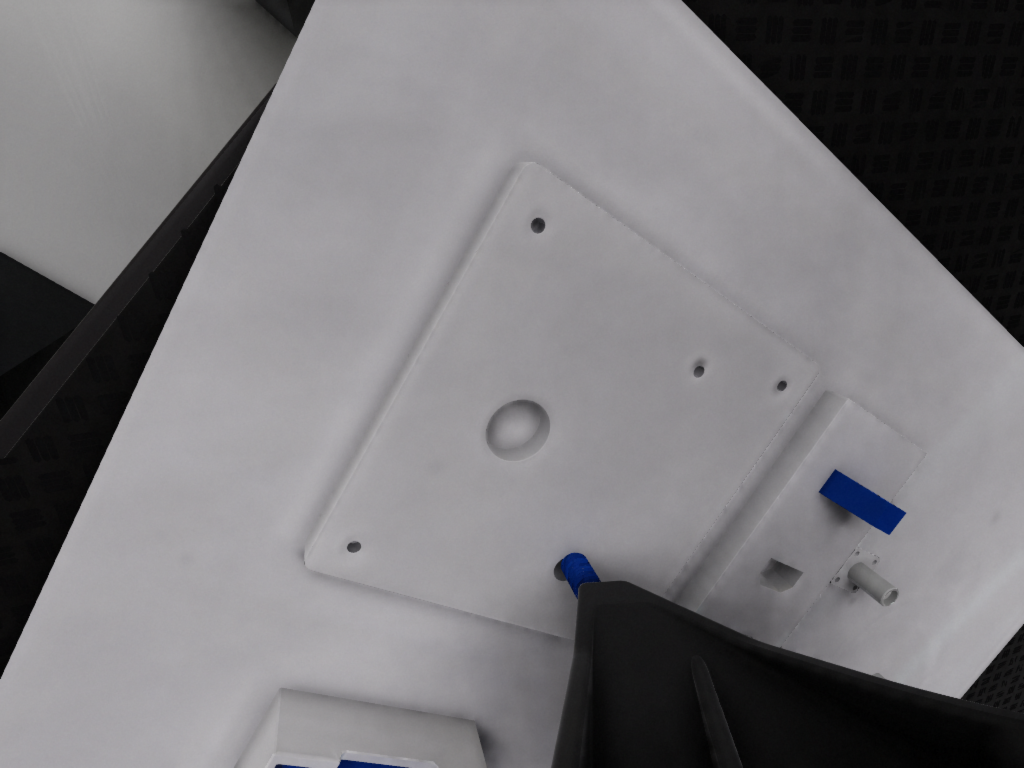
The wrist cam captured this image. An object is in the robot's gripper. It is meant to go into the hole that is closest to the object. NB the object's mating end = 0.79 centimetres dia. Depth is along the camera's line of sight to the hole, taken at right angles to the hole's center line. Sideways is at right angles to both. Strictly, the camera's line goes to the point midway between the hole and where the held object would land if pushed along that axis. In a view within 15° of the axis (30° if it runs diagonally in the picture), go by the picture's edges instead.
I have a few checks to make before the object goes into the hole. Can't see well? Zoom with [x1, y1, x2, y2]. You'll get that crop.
[510, 520, 610, 620]
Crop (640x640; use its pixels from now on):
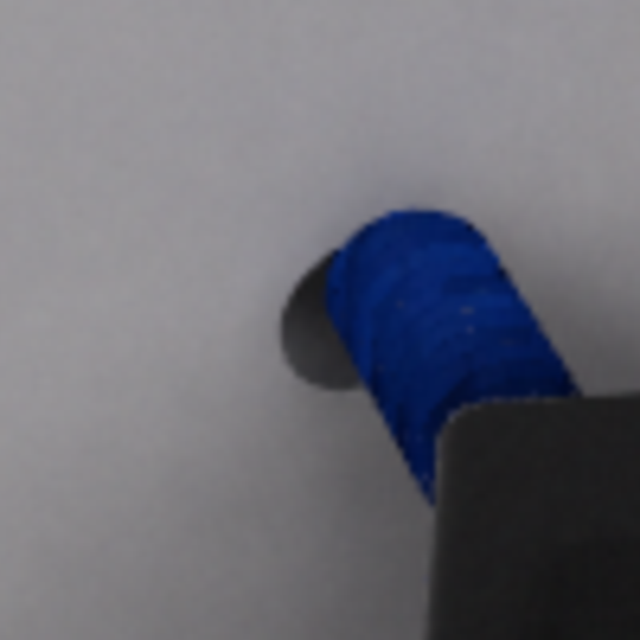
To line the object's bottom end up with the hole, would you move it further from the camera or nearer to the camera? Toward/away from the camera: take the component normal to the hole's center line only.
Further
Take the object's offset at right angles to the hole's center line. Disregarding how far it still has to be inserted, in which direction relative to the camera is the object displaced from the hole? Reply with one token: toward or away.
toward
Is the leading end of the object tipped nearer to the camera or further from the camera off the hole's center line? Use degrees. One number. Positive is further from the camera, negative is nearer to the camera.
8
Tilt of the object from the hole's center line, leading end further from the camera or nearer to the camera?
Further
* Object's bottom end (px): (409, 280)
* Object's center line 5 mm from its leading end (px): (445, 343)
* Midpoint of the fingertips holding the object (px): (630, 550)
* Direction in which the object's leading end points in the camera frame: [-0.22, -0.25, 0.94]
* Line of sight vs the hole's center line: 45°
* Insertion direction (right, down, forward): [-0.29, -0.35, 0.89]
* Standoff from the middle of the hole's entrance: 1.6 mm
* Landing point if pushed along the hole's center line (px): (395, 258)
